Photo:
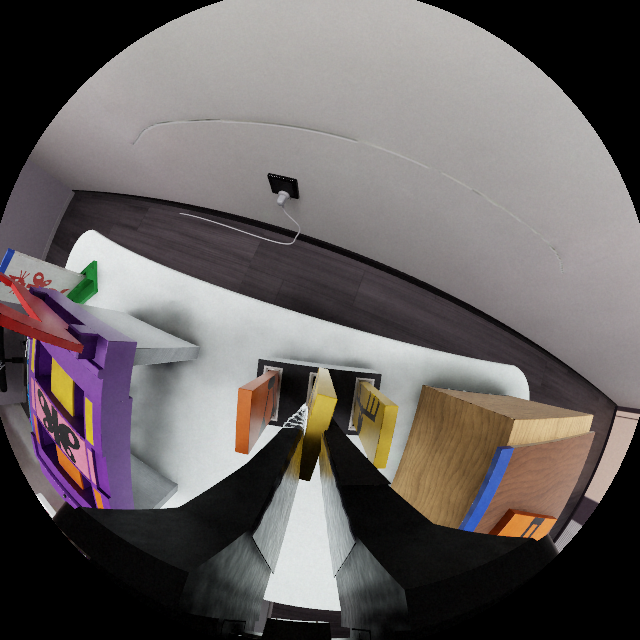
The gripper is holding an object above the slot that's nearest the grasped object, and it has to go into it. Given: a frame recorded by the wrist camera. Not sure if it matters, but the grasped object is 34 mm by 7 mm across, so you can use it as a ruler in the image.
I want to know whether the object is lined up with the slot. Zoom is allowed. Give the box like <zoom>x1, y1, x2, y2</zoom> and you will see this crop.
<zoom>250, 310, 420, 480</zoom>
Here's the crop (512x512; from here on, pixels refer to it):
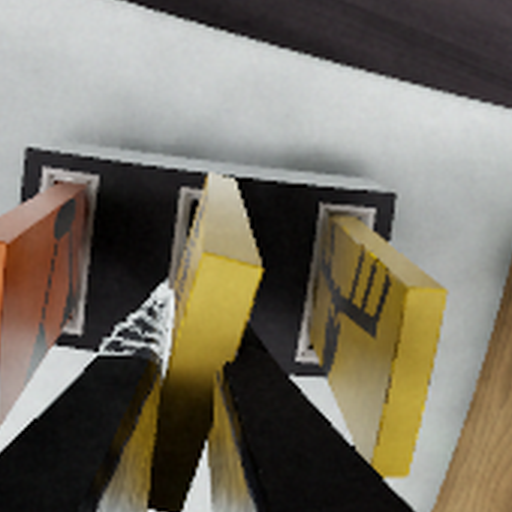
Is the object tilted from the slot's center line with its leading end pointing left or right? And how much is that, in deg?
0 degrees
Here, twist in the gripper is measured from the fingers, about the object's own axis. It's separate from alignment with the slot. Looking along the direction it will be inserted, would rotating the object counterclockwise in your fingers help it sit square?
Yes
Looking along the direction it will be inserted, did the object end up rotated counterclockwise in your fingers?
No
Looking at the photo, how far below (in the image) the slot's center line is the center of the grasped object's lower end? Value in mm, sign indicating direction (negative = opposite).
-8
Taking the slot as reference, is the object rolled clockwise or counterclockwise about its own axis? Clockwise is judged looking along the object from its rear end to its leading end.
Clockwise
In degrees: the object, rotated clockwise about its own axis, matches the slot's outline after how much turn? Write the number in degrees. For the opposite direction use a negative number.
-9
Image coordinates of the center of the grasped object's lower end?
(202, 242)
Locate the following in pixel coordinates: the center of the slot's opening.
(198, 273)
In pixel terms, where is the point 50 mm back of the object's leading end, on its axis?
(198, 298)
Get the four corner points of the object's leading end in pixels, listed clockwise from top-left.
(208, 171), (236, 179), (196, 309), (169, 302)
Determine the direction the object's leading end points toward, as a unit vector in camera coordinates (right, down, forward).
[0.00, 0.11, 0.99]
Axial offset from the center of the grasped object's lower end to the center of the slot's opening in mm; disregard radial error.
Can't tell exactly when looking along the axis: roughly 0 to 11 mm. A look from the side would settle it.
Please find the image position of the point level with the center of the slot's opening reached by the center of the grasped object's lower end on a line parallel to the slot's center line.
(202, 241)
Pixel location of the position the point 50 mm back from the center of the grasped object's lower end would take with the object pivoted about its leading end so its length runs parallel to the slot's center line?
(200, 301)
